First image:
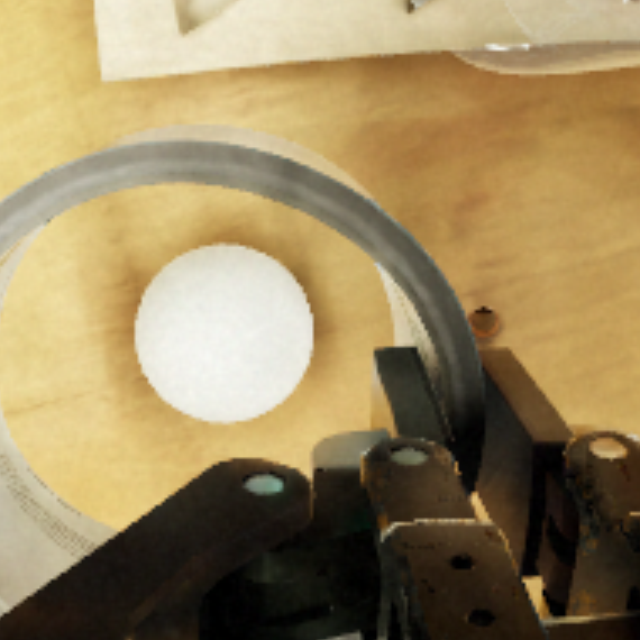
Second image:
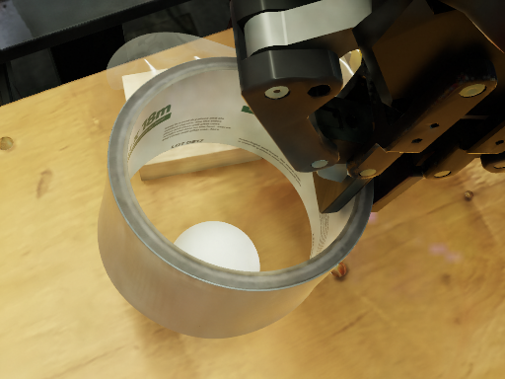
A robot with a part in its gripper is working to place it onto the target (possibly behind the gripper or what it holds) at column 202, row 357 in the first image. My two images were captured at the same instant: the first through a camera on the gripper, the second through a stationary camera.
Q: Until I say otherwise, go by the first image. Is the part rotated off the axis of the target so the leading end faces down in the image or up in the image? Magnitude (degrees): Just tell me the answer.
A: 1° down
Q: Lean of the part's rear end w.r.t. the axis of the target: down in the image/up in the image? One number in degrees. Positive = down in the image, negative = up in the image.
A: -1
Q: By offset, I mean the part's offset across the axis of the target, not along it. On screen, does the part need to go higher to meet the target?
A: No
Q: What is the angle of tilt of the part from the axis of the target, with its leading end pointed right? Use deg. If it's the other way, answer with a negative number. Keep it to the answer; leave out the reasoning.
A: -12
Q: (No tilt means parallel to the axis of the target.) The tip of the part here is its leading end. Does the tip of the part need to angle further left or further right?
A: Further right
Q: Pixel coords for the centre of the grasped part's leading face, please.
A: (190, 356)
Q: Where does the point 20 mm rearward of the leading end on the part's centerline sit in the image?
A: (184, 386)
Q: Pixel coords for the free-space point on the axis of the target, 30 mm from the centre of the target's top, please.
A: (162, 404)
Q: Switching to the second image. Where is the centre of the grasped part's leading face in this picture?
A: (214, 225)
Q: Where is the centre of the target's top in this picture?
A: (213, 250)
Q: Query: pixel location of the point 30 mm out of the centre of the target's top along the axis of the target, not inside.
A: (212, 219)
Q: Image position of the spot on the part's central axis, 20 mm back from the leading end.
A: (225, 200)
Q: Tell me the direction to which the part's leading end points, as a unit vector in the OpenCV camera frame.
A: [-0.24, 0.49, 0.84]
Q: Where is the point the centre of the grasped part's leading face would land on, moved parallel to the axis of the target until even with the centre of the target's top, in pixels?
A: (214, 240)
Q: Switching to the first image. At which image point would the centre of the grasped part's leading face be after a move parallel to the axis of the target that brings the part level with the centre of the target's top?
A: (208, 337)
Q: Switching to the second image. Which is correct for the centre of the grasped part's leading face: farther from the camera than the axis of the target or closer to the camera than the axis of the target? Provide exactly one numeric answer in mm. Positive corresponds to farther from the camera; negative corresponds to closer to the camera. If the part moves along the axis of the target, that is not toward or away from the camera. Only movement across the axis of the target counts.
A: 5
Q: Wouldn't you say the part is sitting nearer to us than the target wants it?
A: No
